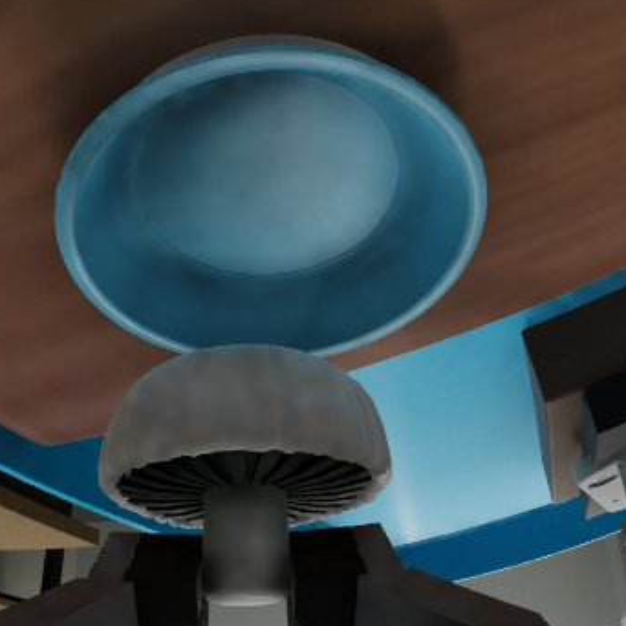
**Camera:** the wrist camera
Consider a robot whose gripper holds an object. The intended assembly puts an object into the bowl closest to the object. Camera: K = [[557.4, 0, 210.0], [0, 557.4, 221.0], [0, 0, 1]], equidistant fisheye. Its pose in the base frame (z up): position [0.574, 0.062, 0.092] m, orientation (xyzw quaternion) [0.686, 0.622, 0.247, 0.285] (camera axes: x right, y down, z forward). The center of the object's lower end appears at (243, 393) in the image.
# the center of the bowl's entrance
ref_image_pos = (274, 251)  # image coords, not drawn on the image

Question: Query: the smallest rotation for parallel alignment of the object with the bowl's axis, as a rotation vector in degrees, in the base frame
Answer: [0, 0, 0]

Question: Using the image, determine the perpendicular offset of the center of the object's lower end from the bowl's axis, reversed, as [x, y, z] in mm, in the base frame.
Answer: [-17.7, 6.5, 0.0]

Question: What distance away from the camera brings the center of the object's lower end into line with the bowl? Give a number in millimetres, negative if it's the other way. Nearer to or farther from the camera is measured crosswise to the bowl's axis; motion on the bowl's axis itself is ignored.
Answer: -17.7

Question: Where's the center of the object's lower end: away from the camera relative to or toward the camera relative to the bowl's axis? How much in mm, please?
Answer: 17.7 mm away

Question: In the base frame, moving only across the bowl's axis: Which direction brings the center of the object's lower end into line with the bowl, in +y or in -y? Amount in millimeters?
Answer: 6.5 mm +y

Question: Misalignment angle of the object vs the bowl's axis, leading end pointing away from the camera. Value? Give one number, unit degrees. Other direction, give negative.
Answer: 0

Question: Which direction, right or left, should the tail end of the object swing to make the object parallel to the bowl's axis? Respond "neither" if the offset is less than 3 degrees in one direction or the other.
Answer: neither

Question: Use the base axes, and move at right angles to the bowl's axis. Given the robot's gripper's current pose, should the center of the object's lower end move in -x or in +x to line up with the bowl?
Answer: -x

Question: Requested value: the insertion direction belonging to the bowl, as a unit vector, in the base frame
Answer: [0.00, 0.00, -1.00]
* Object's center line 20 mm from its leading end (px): (245, 504)
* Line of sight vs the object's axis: 62 degrees
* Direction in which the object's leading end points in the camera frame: [0.01, -0.70, 0.71]
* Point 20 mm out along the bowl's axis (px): (283, 354)
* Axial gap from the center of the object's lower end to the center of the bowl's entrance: 16.6 mm
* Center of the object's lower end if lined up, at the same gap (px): (281, 334)
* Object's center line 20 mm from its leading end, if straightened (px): (245, 504)
